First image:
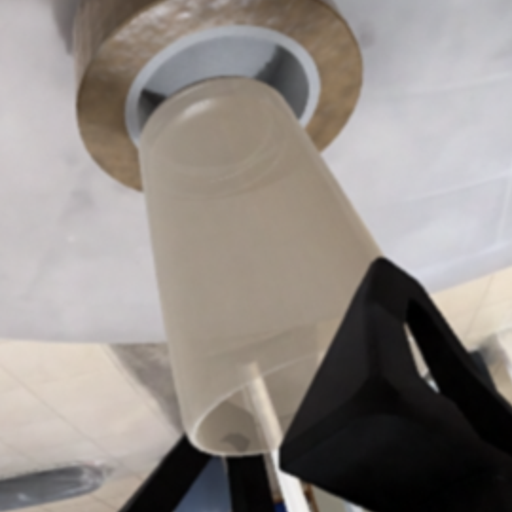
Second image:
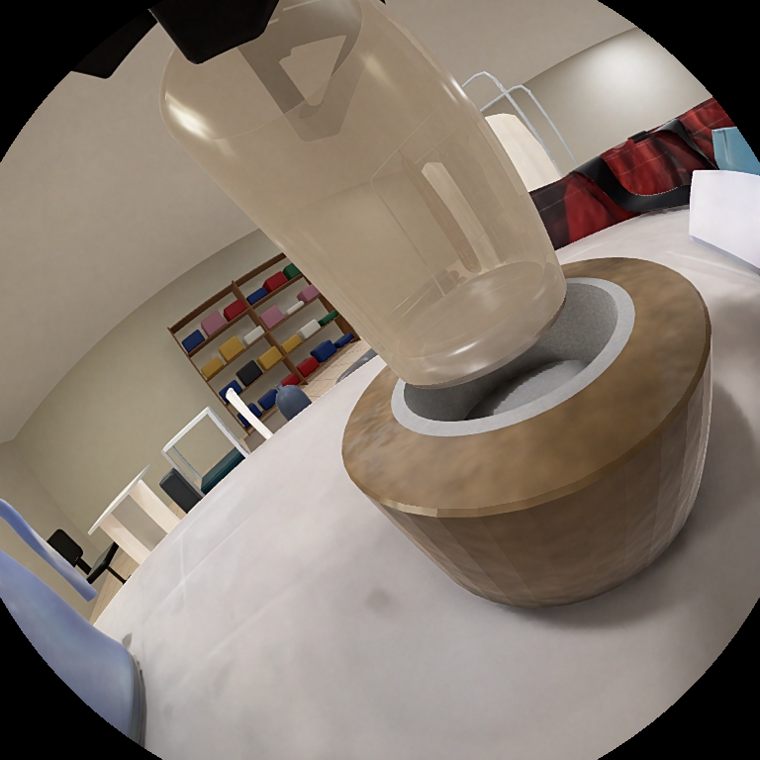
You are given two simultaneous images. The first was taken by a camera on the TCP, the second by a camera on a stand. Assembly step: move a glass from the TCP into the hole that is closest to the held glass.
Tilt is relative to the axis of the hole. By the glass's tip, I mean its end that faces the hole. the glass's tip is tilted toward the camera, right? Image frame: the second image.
no

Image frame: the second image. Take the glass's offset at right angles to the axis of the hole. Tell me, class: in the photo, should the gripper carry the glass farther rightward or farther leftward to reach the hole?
It should carry it farther rightward.

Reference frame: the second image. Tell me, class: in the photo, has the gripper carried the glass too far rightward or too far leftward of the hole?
It has carried it too far leftward.

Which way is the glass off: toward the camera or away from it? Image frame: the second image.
Away from the camera, 10.2 mm.

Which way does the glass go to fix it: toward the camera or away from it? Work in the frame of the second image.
Toward the camera, 10.2 mm.

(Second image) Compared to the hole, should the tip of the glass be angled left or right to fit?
Left.

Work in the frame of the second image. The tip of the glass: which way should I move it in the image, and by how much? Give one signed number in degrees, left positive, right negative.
2°
